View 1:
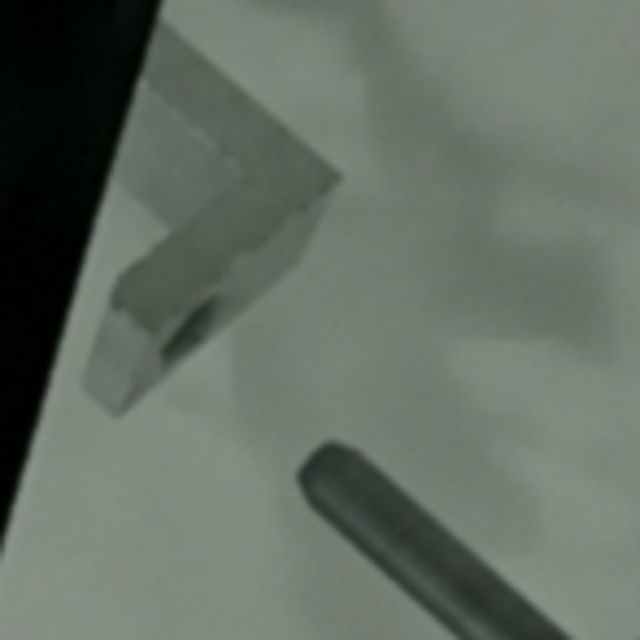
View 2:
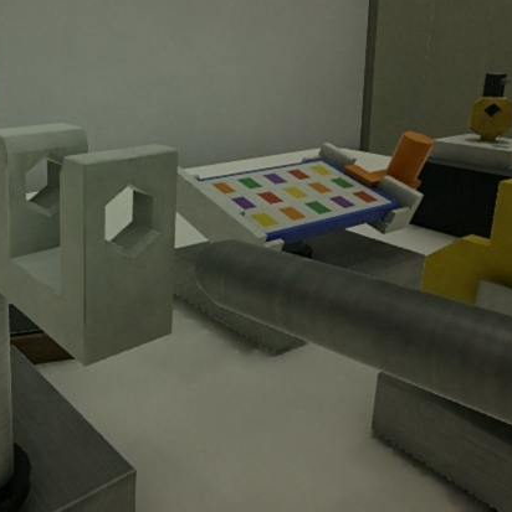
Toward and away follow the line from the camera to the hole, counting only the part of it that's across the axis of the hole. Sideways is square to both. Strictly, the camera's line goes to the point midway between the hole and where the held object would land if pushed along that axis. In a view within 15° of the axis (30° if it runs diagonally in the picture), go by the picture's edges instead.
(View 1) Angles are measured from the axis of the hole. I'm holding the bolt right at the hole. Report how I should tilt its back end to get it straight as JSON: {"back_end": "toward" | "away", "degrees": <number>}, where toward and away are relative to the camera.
{"back_end": "away", "degrees": 5}

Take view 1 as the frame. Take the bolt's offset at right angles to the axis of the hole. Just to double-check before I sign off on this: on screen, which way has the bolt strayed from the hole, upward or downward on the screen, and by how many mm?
Downward, 1.8 mm

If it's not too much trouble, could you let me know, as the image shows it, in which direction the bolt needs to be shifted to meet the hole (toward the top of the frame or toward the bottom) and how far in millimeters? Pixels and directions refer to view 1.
Toward the top of the frame, 1.8 mm

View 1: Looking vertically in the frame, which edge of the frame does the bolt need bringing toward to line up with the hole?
The top edge

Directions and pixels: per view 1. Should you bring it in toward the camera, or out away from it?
In toward the camera
